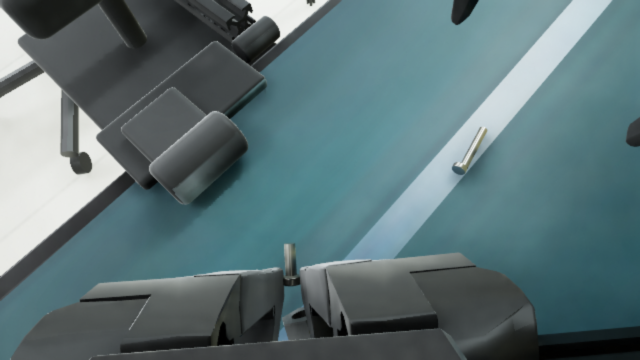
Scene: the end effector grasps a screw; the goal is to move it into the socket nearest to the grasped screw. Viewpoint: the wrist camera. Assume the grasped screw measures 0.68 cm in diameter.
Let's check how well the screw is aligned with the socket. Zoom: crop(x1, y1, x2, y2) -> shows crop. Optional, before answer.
crop(240, 240, 350, 350)
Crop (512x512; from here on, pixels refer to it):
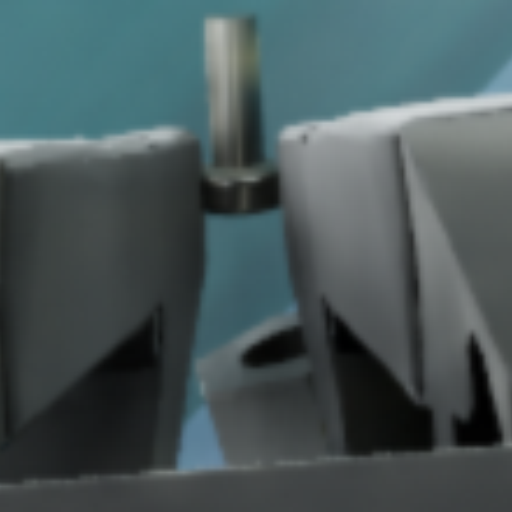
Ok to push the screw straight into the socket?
No. Swing the screw's rear end 14° to the left, pivoting on its leading end. Then guide it straight in.
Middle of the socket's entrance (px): (288, 343)
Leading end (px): (242, 206)
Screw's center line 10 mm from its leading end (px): (235, 72)
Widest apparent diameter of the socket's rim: 103 px
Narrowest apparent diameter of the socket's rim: 31 px
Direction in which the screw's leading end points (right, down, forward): [0.05, 1.00, 0.00]
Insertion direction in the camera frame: [0.30, 0.95, 0.02]
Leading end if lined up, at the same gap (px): (245, 206)
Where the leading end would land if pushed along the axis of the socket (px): (286, 344)
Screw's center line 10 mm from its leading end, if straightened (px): (202, 79)
